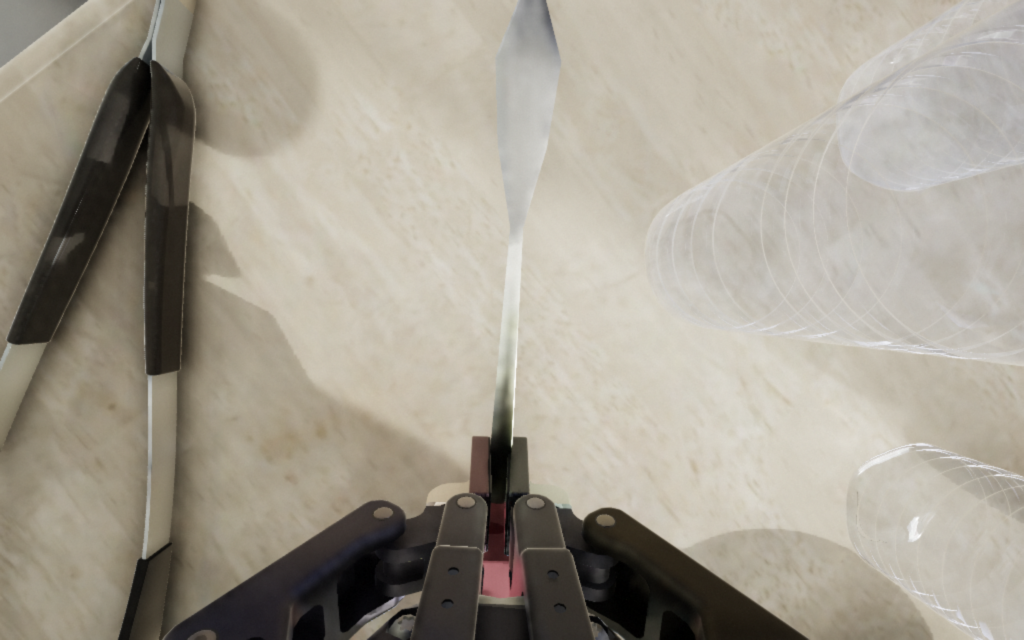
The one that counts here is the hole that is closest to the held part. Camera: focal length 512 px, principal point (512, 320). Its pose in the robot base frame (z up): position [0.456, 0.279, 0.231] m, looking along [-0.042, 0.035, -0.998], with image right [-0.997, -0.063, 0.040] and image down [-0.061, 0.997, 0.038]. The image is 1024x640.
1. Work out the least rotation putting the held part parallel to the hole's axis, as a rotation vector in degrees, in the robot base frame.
[-6, 0, 0]
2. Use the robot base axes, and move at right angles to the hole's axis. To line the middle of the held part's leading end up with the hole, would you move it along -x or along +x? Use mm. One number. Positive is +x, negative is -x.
2
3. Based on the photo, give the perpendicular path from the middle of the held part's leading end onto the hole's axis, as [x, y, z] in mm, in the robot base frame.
[2.2, 0.4, 1.4]
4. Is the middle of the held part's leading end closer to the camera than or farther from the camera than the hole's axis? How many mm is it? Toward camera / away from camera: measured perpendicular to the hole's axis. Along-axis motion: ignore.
Farther, 2 mm
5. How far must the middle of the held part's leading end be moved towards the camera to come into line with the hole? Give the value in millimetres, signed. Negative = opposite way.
2
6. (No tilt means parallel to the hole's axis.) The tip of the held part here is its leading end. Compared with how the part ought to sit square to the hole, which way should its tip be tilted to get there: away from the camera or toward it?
Away from the camera
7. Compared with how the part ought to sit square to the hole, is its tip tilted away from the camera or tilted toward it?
Toward it
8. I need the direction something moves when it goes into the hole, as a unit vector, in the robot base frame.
[0.00, 0.95, -0.30]
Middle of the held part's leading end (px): (497, 502)
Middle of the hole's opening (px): (489, 527)
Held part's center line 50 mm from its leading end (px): (506, 364)
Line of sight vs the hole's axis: 48°
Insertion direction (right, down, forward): [-0.07, 0.94, 0.33]
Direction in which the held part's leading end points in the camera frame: [-0.07, 0.97, 0.23]
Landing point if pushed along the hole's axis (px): (495, 524)
